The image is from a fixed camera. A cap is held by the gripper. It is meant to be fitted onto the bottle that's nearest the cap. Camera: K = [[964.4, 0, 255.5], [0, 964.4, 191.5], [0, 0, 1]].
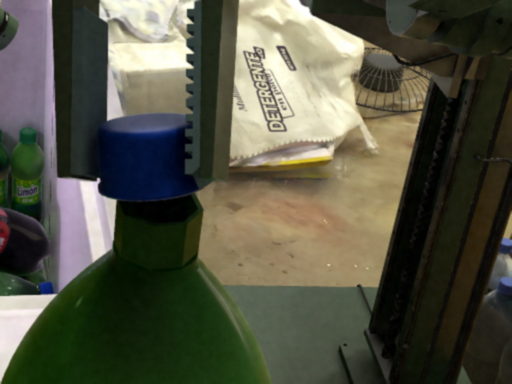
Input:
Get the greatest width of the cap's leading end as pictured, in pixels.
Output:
110

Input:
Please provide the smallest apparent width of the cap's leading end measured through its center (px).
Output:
30

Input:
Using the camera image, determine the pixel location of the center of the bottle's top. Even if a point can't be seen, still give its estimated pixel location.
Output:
(160, 203)

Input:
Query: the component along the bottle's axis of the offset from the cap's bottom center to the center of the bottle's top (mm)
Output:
5.4

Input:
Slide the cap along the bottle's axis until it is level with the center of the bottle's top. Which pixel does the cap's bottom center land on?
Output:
(151, 201)

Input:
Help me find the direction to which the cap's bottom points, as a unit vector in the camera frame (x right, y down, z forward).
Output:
[0.05, 0.96, 0.28]

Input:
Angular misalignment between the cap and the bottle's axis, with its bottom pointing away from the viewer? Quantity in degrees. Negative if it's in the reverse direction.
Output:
-14.6

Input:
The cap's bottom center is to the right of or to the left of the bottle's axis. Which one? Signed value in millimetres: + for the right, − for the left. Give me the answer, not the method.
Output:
-2.4

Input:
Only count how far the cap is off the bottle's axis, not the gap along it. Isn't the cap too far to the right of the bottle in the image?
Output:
No

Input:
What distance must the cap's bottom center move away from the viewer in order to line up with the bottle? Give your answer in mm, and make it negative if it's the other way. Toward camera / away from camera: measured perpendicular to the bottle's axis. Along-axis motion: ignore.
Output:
-0.6

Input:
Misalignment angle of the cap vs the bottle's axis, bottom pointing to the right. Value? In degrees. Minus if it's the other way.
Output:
10.0

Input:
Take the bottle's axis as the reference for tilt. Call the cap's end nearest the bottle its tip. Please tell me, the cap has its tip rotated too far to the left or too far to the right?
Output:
Too far to the right.

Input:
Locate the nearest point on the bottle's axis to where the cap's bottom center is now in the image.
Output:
(161, 187)

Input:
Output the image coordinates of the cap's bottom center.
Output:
(153, 185)

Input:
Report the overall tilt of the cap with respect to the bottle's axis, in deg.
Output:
17.6
